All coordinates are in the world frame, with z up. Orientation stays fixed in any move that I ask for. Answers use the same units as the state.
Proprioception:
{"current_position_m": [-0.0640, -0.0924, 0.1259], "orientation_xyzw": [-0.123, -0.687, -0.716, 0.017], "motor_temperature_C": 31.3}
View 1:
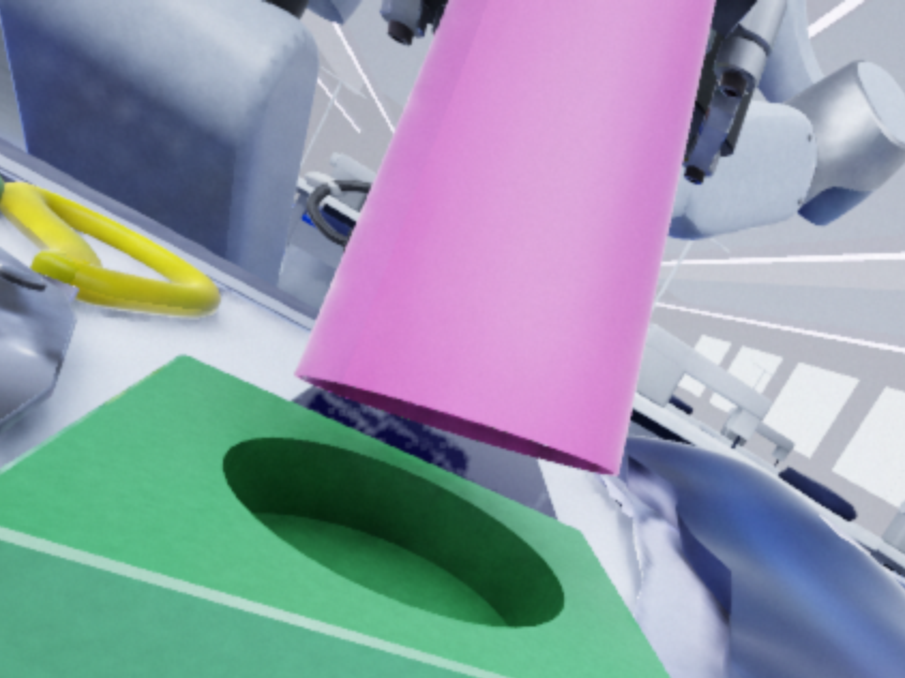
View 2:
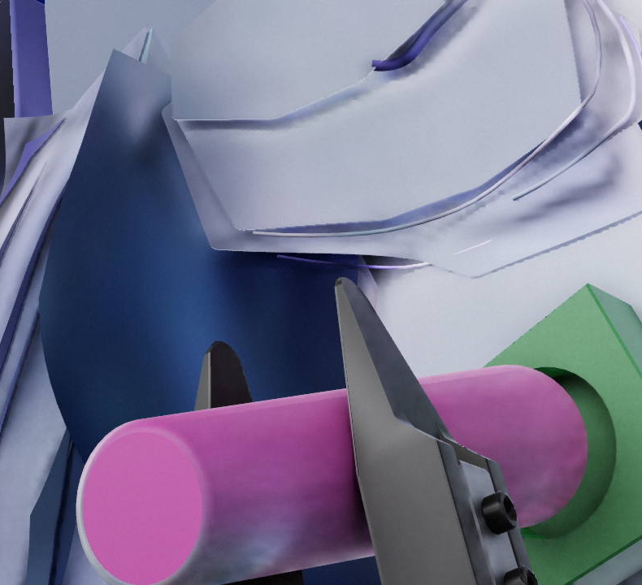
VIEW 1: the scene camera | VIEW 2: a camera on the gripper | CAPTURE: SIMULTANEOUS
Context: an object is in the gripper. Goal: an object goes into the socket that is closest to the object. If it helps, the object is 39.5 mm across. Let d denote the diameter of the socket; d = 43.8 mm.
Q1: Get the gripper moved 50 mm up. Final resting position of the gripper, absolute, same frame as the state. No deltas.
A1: [-0.0640, -0.0924, 0.1759]
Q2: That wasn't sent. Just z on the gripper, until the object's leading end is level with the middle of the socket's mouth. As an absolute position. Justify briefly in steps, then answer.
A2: Now at [-0.0640, -0.0924, 0.1259]
Move by [0.0000, 0.0000, -0.0143]
x: -0.0640 + 0.0000 = -0.0640
y: -0.0924 + 0.0000 = -0.0924
z: 0.1259 - 0.0143 = 0.1116
So: [-0.0640, -0.0924, 0.1116]
